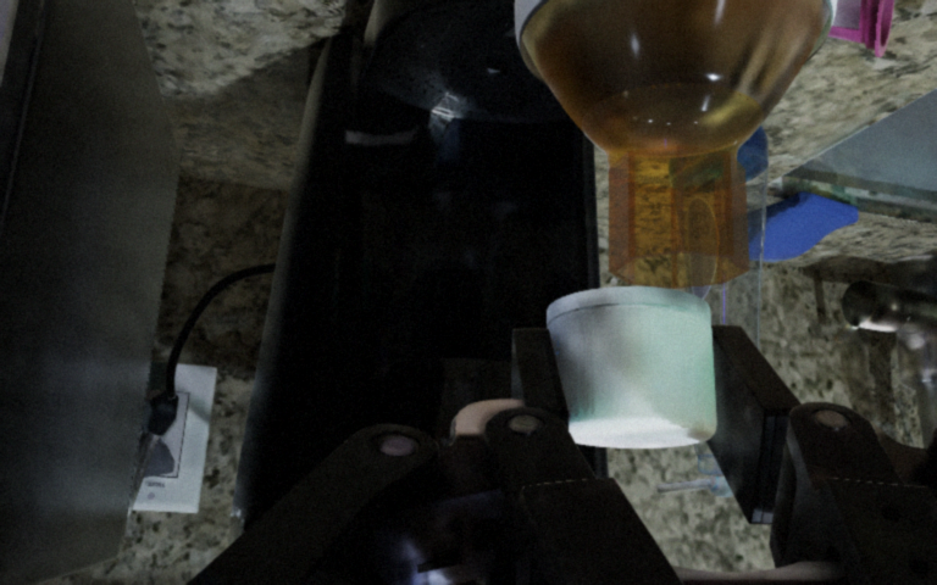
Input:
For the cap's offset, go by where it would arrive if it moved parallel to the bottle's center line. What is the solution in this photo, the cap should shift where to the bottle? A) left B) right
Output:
B

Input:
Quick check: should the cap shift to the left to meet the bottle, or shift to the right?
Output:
It should shift to the right.

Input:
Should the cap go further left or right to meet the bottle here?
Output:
right

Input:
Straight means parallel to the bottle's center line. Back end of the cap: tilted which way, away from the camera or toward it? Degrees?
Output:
Toward the camera, 4°

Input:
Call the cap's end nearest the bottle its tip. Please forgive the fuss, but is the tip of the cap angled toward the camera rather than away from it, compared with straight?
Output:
No
